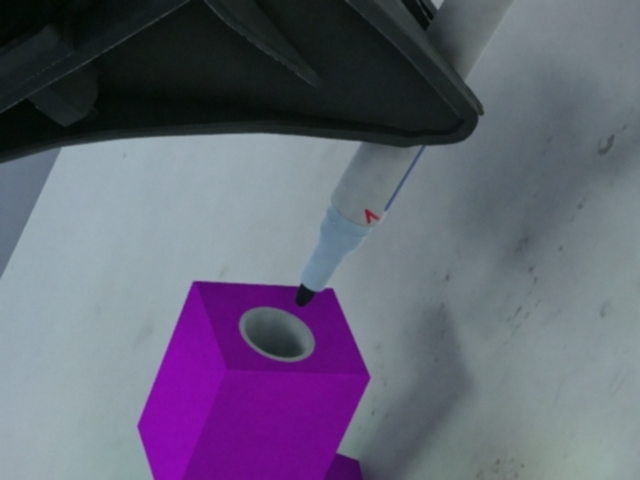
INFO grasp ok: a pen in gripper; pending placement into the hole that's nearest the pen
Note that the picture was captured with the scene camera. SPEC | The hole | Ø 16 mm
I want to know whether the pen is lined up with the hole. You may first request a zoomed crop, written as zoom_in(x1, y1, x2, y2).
zoom_in(180, 170, 450, 440)
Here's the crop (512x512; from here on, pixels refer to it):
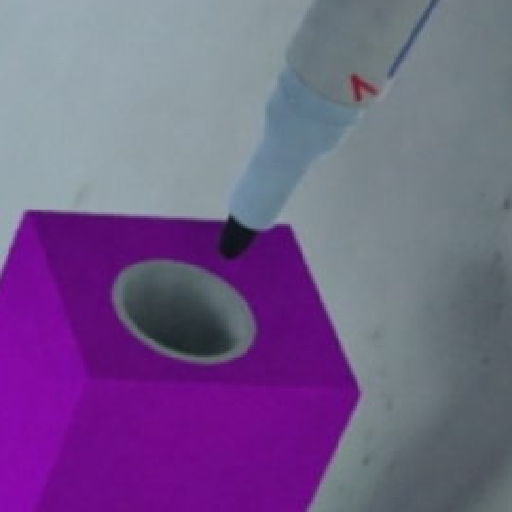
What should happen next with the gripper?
Tilt the pen's rear end 6° left and 2° to the near side, pivoting on its leading end. Move the pen 2.0 mm left and 1.4 mm to the near side. Then guide it straight in.
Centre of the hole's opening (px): (184,311)
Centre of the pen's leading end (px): (224,256)
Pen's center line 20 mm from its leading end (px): (293,139)
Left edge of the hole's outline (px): (124,285)
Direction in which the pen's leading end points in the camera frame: [-0.42, 0.72, 0.55]
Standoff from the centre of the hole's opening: 9.2 mm
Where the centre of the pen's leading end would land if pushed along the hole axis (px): (201,311)
